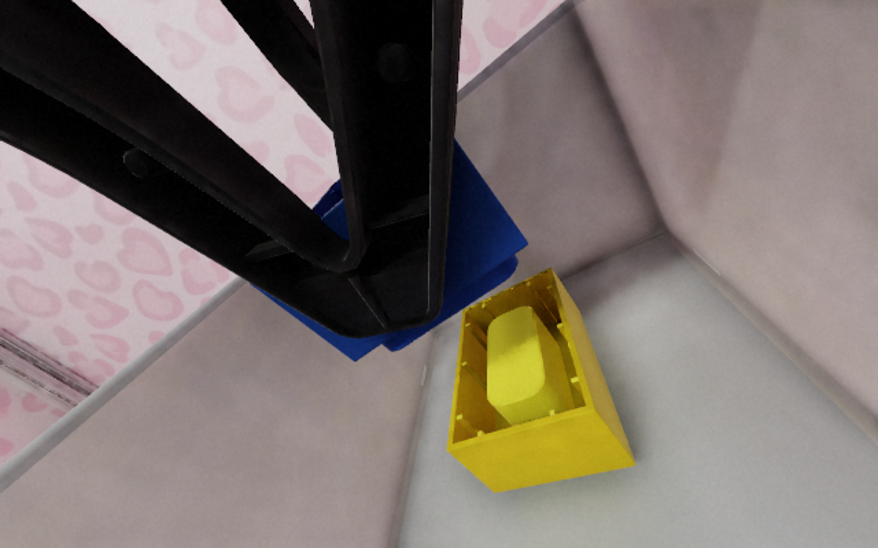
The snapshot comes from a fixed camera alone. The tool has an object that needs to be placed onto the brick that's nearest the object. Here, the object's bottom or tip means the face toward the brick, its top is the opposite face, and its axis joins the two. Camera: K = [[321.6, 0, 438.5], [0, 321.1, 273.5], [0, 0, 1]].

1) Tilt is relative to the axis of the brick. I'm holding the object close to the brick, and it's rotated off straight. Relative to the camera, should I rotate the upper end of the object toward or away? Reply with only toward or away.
away
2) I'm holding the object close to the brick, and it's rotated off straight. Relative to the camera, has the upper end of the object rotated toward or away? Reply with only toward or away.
toward
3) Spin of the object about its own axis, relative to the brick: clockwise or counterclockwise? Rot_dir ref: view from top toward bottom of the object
Counterclockwise
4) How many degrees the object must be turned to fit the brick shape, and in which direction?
10° clockwise
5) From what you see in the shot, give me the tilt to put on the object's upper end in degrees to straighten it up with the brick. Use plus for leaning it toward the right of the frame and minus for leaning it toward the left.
3°
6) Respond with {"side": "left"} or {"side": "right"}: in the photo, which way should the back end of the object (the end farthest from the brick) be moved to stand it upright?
{"side": "right"}
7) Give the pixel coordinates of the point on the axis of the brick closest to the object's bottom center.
(436, 256)
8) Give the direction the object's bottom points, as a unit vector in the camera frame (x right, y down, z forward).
[0.62, 0.66, 0.43]
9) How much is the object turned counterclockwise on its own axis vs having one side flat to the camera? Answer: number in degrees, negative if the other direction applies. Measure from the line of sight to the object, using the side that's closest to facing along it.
-14
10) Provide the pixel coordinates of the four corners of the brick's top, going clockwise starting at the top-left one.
(461, 309), (551, 265), (597, 410), (445, 452)
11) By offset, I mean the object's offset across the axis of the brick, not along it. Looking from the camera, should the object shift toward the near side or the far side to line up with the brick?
Far side
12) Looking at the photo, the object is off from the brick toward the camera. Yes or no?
Yes
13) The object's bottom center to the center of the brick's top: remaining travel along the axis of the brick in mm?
30 mm
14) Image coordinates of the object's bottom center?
(441, 256)
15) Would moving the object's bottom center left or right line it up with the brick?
Left
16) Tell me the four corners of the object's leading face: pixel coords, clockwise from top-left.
(399, 249), (476, 189), (525, 270), (387, 359)
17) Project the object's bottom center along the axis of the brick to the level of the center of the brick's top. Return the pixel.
(513, 345)
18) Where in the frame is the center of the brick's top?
(507, 343)
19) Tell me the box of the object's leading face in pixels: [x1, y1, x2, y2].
[387, 189, 525, 359]
